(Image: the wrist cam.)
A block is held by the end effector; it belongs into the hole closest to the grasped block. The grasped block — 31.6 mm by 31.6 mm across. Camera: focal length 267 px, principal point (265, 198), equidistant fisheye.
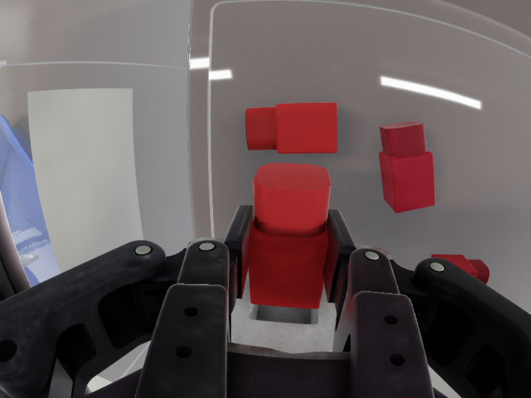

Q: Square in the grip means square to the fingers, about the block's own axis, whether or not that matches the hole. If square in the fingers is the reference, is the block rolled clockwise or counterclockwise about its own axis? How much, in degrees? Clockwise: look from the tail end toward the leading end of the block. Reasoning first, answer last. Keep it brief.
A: Across its leading end, its midline runs from (255, 281) to (318, 285)
Square in the fingers, that would run from (255, 281) to (318, 284)
So it's rolled about 2° clockwise
Answer: 2° clockwise
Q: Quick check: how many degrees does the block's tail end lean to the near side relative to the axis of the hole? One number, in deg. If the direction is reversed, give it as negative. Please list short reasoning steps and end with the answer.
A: If it were straight, the block would be seen about 33° from end-on
It's seen about 46° from end-on
Its tail end leans 46 - 33 = 13° to the far side, so its leading end points to the near side
Answer: -13
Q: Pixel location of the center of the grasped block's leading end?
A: (286, 283)
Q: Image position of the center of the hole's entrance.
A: (285, 293)
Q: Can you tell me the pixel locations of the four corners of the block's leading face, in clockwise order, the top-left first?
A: (260, 261), (317, 265), (319, 309), (249, 304)
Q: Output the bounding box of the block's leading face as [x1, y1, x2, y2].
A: [249, 261, 319, 309]
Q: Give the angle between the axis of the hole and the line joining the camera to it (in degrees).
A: 31
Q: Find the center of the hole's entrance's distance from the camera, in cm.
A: 14.2 cm
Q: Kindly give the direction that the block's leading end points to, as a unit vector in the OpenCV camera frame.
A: [0.00, 0.90, 0.44]
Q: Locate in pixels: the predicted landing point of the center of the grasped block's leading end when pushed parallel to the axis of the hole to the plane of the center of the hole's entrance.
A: (286, 292)
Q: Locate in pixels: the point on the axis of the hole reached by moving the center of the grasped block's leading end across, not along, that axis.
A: (286, 284)
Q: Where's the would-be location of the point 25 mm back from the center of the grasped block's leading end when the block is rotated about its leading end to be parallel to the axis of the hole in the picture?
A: (289, 251)
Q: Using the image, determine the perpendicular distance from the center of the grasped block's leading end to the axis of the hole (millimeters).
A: 0.6
